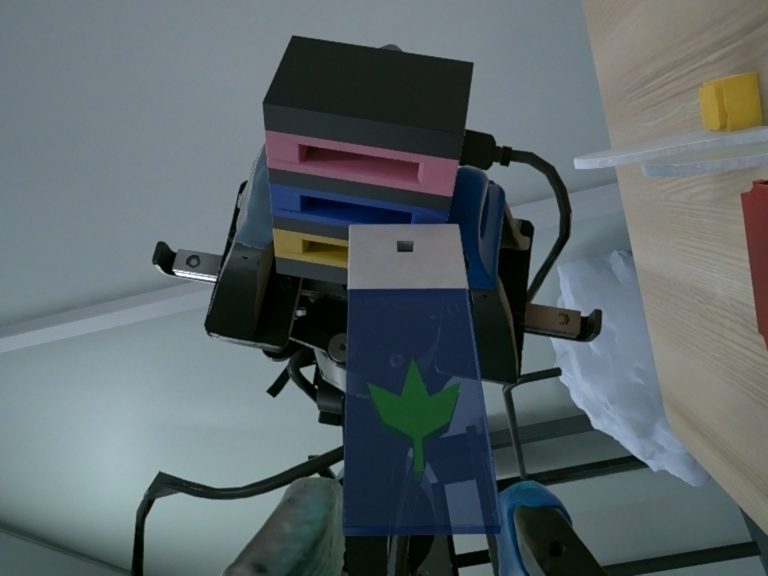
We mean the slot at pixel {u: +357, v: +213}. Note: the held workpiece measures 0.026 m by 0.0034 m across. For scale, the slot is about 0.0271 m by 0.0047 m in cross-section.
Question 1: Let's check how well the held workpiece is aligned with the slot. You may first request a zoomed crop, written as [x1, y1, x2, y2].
[210, 116, 670, 576]
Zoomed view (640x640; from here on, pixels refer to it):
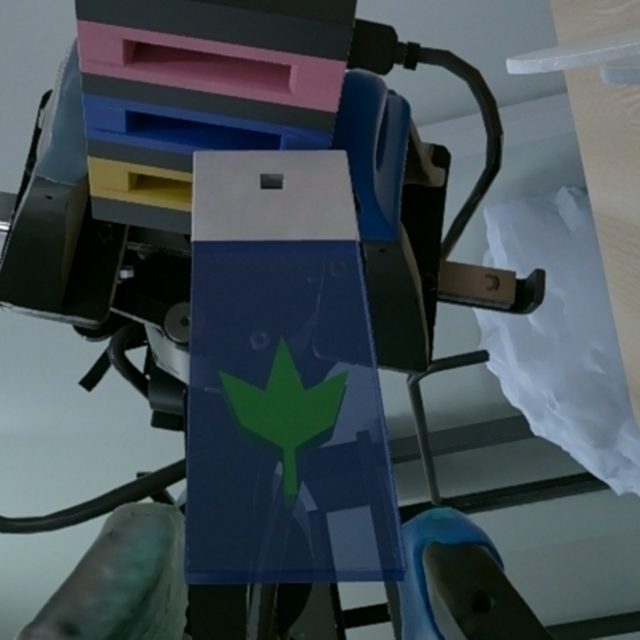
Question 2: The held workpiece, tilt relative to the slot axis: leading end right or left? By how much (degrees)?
Left, 9°
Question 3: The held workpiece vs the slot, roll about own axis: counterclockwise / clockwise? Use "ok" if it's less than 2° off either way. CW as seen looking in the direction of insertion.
Counterclockwise
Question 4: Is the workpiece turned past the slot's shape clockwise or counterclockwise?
counterclockwise
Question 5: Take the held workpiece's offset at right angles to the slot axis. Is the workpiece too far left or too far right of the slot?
right
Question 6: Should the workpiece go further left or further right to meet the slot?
left
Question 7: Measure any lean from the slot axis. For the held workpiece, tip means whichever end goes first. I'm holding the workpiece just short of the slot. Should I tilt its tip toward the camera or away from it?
Toward the camera.
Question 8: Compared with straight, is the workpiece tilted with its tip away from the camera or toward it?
It's tilted with its tip away from the camera.
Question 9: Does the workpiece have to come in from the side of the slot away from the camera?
No
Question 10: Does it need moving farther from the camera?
Yes.
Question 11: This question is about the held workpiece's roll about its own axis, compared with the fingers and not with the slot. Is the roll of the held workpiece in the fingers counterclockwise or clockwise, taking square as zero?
Clockwise
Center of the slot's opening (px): [205, 135]
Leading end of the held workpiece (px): [269, 157]
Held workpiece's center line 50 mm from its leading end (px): [284, 394]
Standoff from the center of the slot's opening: 4.3 mm
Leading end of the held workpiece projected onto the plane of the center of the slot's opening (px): [273, 139]
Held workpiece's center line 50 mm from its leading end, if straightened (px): [218, 412]
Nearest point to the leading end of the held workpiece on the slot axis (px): [201, 152]
